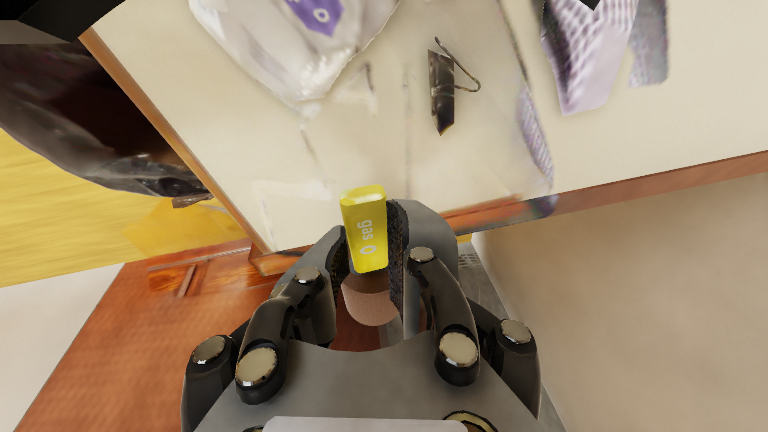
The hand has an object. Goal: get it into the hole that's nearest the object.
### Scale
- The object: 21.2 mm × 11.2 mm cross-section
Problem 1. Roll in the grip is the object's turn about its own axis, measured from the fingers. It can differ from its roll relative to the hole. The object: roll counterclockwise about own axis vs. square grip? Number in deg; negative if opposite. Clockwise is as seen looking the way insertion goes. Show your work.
Across its leading end, its midline runs from (354, 267) to (387, 260)
Square in the fingers, that would run from (354, 265) to (387, 263)
So it's rolled about 10° counterclockwise
Final answer: 10
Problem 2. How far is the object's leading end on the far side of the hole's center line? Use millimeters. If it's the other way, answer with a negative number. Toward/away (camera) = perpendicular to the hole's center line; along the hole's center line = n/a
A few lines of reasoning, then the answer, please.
Leading end at (371, 264), hole at (371, 262)
Gap along the axis ≈ 1.7 mm
Pushed straight in, it lands at (371, 265)
Its miss has a component of 3.5 px to the near side
Scale that way ≈ 1.34 px/mm
Offset = 3.5 / 1.34 = 2.6 mm
Final answer: -2.6
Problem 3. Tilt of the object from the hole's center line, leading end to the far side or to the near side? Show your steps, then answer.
Leading end at (371, 264)
50 mm back along its center line: (364, 210)
If it were straight, that would be at (365, 205)
The difference has a component of 4.5 px to the near side
At about 1.45 px/mm, that's 4.5 / 1.45 = 3.1 mm
Its rear end leans asin(3.1 / 50) = 4° that way, so its leading end points to the far side
Final answer: far side
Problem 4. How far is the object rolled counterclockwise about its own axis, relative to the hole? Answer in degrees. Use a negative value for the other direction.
4
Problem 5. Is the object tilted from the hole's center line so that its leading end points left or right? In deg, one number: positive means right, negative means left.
1
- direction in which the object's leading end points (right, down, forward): [0.03, 0.65, 0.76]
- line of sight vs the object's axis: 30°
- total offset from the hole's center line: 2.6 mm
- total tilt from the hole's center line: 4°
